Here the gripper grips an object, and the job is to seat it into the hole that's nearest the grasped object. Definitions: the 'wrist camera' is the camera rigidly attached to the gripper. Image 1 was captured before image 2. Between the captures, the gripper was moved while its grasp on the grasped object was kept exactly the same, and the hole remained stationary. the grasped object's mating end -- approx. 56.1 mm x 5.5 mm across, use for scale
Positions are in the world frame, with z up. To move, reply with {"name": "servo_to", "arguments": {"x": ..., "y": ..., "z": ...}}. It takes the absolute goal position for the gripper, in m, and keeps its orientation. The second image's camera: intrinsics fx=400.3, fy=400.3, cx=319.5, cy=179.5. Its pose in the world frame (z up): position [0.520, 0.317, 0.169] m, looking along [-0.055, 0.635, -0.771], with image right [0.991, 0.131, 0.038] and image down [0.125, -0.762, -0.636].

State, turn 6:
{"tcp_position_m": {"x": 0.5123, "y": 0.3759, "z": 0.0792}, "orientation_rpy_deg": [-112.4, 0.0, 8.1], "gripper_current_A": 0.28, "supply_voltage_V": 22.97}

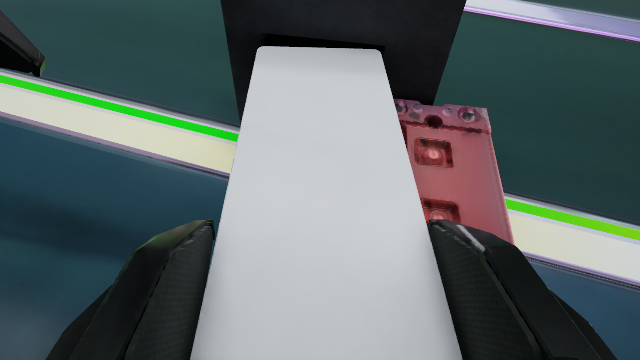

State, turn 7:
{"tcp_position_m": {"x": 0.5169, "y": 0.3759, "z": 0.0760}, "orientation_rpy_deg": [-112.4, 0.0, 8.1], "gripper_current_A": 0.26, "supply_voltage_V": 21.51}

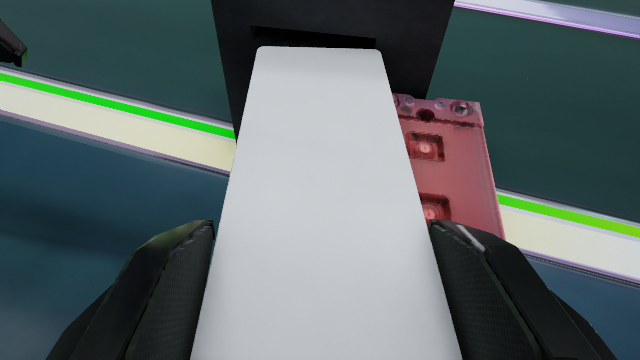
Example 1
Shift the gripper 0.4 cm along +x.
{"name": "servo_to", "arguments": {"x": 0.5209, "y": 0.3759, "z": 0.0760}}
